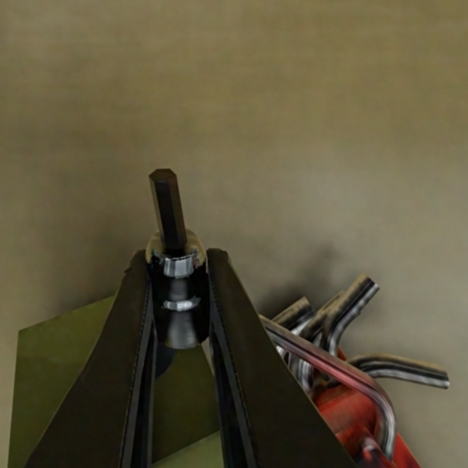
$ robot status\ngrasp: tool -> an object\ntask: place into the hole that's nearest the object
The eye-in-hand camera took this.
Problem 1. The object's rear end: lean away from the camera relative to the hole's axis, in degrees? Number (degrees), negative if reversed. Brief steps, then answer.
Leading end at [180, 320]
30 mm back along its center line: [169, 225]
If it were straight, that would be at [167, 226]
The difference has a component of 0.9 px farther from the camera
At about 3.34 px/mm, that's 0.9 / 3.34 = 0.3 mm
Its rear end leans asin(0.3 / 30) = 1° that way, so its leading end points closer to the camera
Final answer: +1
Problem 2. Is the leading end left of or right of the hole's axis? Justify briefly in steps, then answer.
Leading end at [180, 320], hole at [144, 349]
Gap along the axis ≈ 17.8 mm
Pushed straight in, it lands at [187, 368]
Its miss has a component of 39.3 px right
Scale that way ≈ 3.64 px/mm
Offset = 39.3 / 3.64 = 10.8 mm
Final answer: Right
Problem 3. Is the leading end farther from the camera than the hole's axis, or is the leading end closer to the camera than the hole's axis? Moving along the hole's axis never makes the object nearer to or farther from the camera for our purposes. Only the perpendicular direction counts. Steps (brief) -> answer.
Leading end at [180, 320], hole at [144, 349]
Gap along the axis ≈ 17.8 mm
Pushed straight in, it lands at [187, 368]
Its miss has a component of 29.6 px closer to the camera
Scale that way ≈ 3.99 px/mm
Offset = 29.6 / 3.99 = 7.4 mm
Final answer: Closer
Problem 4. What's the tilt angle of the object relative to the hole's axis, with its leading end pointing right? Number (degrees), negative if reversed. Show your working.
Leading end at [180, 320]
30 mm back along its center line: [169, 225]
If it were straight, that would be at [167, 226]
The difference has a component of 2.4 px right
At about 4.37 px/mm, that's 2.4 / 4.37 = 0.5 mm
Its rear end leans asin(0.5 / 30) = 1° that way, so its leading end points left
Final answer: -1
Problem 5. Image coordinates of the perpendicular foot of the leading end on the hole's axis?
[135, 303]
